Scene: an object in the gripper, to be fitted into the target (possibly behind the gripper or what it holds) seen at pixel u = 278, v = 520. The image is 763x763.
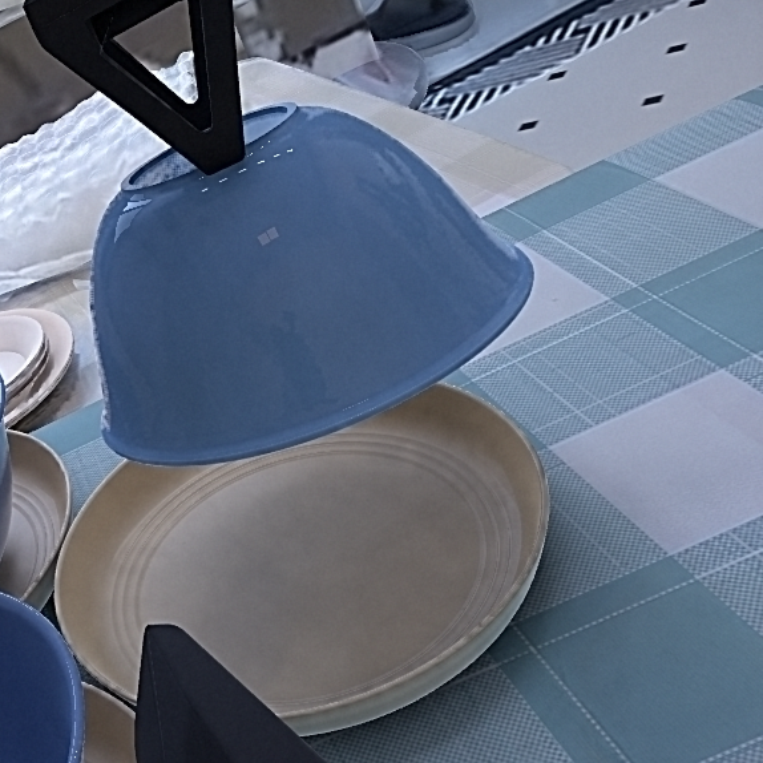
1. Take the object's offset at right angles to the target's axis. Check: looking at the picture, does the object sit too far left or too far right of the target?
Too far right
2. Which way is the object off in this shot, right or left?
It's off to the right.
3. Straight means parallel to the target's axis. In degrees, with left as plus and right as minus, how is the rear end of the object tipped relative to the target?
+2°
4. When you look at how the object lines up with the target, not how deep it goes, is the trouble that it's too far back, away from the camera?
Yes
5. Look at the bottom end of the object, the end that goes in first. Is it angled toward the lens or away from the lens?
toward
